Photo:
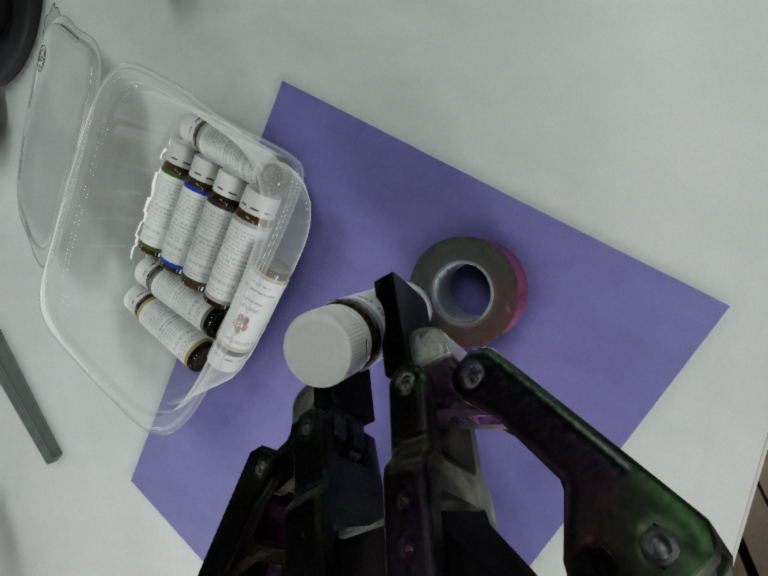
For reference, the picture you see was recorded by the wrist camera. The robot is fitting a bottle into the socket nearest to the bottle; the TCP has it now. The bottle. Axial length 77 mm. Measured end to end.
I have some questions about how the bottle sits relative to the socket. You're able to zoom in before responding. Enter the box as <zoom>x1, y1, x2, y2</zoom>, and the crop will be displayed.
<zoom>270, 160, 550, 440</zoom>
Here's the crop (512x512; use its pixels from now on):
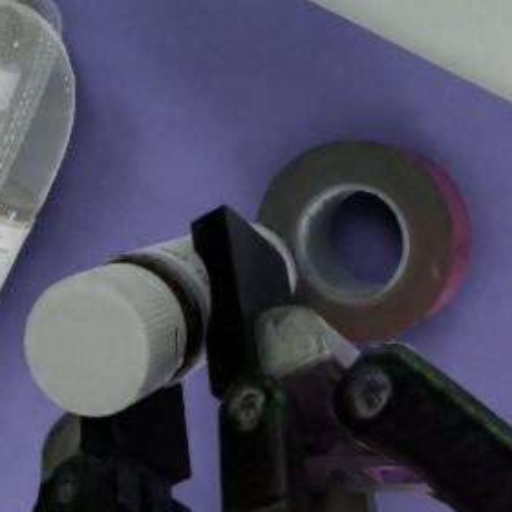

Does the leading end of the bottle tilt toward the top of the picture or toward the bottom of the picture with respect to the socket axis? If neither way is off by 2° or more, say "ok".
Up

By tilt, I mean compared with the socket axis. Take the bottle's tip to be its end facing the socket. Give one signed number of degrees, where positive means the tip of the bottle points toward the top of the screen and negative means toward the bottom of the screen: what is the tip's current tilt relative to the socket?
3

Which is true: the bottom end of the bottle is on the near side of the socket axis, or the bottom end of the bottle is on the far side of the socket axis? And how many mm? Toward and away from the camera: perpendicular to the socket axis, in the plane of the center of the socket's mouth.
16 mm to the far side

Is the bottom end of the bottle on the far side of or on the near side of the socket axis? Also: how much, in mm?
16 mm to the far side

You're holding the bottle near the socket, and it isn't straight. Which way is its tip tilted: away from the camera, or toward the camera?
away

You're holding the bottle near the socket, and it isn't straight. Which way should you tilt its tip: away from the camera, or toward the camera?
toward
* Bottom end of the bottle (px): (251, 270)
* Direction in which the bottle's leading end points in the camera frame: [0.37, -0.11, 0.92]
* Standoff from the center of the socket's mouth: 27 mm
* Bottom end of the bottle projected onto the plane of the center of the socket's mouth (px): (293, 259)
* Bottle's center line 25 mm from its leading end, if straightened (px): (202, 284)
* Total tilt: 5°
